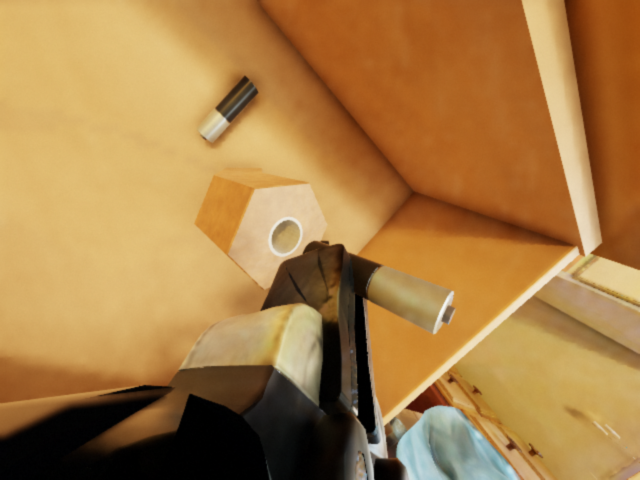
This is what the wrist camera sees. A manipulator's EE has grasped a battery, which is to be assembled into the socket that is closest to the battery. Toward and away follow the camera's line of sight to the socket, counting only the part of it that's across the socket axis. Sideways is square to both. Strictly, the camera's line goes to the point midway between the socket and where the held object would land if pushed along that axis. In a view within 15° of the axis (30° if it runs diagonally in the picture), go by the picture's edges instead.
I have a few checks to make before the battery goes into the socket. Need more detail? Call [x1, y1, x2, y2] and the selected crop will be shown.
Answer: [170, 180, 410, 420]
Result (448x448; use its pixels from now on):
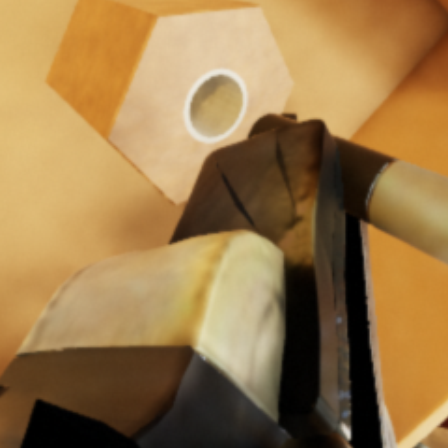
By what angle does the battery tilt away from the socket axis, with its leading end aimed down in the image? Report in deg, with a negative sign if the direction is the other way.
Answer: 4
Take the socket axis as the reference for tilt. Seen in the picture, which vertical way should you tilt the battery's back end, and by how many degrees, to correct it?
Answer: Down, 4°
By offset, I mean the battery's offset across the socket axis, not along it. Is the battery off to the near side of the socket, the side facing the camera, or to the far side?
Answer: near
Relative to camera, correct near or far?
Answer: Far
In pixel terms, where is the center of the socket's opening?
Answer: x=217, y=106
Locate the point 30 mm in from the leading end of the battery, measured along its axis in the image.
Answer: x=412, y=205
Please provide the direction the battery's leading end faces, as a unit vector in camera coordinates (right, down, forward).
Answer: [-0.71, -0.26, 0.66]
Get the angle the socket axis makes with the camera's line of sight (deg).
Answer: 40°
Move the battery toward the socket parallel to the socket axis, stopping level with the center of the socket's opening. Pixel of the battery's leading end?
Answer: x=198, y=101
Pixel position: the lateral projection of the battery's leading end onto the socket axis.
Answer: x=284, y=142
